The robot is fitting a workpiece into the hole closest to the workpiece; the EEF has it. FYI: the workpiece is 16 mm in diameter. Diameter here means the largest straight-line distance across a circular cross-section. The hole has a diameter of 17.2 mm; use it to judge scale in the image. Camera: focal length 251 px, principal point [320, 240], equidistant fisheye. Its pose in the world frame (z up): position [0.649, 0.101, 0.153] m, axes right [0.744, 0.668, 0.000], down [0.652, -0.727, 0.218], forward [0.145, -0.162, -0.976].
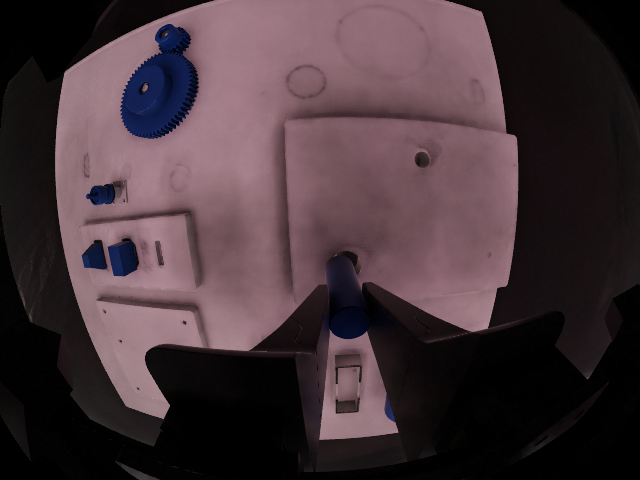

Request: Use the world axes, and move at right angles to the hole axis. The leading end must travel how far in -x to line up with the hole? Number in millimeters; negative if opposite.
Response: -2
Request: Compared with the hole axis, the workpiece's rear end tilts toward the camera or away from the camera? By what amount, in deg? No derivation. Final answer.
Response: 6° away
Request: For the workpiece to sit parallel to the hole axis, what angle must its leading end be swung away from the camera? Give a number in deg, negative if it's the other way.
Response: 6
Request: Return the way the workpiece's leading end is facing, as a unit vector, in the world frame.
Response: [-0.08, 0.06, -0.99]
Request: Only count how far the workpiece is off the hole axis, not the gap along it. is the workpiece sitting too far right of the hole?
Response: no
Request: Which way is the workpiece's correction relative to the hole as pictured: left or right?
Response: Right
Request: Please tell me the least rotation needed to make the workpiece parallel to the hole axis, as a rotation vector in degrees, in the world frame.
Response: [-4, -5, 0]
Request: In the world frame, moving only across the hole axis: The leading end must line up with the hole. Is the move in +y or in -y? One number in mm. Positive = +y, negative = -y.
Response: 3
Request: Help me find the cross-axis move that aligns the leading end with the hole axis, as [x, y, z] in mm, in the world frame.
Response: [2.5, 3.2, 0.0]
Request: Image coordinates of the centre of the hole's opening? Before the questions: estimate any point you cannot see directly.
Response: [345, 266]
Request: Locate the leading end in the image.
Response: [339, 268]
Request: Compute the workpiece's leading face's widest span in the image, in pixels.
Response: 29
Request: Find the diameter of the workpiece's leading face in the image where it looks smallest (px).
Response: 26
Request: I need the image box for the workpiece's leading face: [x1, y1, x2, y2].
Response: [324, 255, 353, 281]
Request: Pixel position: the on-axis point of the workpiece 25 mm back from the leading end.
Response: [343, 291]
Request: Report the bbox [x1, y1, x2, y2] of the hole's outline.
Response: [330, 251, 361, 280]
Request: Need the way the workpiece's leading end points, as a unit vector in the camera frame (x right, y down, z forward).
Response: [-0.02, -0.32, 0.95]
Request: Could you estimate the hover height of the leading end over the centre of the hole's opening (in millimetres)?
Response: 2
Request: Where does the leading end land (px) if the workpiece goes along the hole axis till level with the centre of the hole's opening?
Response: [338, 267]
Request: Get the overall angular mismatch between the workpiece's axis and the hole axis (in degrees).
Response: 6
